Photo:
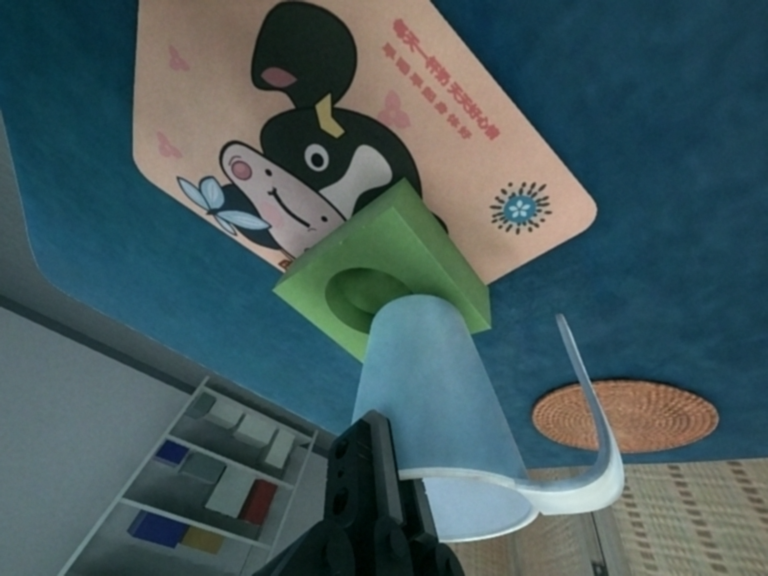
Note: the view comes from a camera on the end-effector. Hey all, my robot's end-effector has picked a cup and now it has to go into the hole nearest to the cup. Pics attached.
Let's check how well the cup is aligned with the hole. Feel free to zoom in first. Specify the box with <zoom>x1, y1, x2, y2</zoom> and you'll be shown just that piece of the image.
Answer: <zoom>240, 226, 590, 576</zoom>
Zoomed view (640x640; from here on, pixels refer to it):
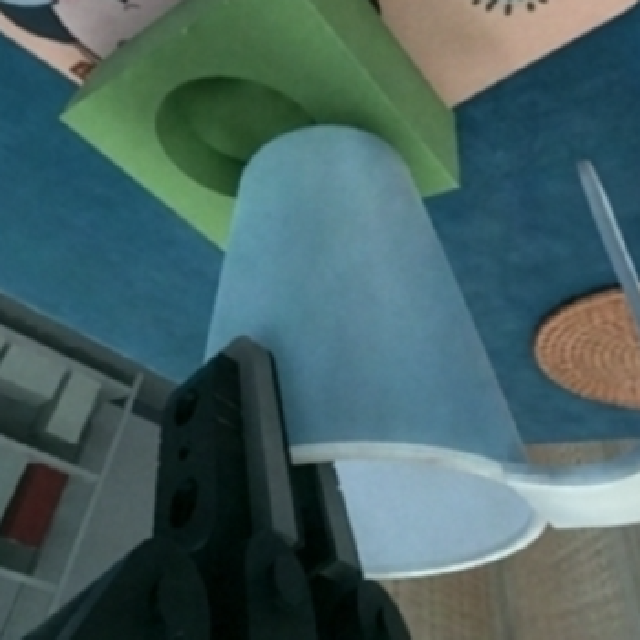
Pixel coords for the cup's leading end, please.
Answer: [323, 187]
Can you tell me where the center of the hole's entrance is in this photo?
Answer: [239, 145]
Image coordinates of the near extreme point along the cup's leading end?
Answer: [342, 123]
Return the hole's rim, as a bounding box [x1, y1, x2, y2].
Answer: [155, 75, 327, 201]
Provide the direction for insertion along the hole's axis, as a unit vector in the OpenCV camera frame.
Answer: [0.22, -0.67, 0.71]
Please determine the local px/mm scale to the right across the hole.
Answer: 2.6
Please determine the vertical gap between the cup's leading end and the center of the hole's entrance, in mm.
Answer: 7.1
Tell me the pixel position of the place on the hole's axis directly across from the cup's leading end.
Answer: [234, 159]
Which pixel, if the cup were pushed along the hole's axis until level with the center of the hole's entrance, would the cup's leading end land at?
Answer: [326, 172]
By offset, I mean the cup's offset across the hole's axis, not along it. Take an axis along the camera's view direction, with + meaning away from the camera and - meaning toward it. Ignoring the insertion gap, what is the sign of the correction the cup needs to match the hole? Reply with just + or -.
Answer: -
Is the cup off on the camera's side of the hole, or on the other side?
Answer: the other side
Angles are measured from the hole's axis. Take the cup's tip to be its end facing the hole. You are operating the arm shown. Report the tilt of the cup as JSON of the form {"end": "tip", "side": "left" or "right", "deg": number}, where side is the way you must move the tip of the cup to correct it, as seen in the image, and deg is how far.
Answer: {"end": "tip", "side": "right", "deg": 10}
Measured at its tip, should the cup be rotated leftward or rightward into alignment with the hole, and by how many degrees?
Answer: Rightward, 10°
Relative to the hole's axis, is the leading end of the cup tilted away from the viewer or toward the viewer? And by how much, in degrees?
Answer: 9 degrees away
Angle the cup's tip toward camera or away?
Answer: toward
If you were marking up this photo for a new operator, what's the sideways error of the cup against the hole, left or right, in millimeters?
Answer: Right, 34.7 mm
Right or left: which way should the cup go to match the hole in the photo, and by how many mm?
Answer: Left, 34.7 mm
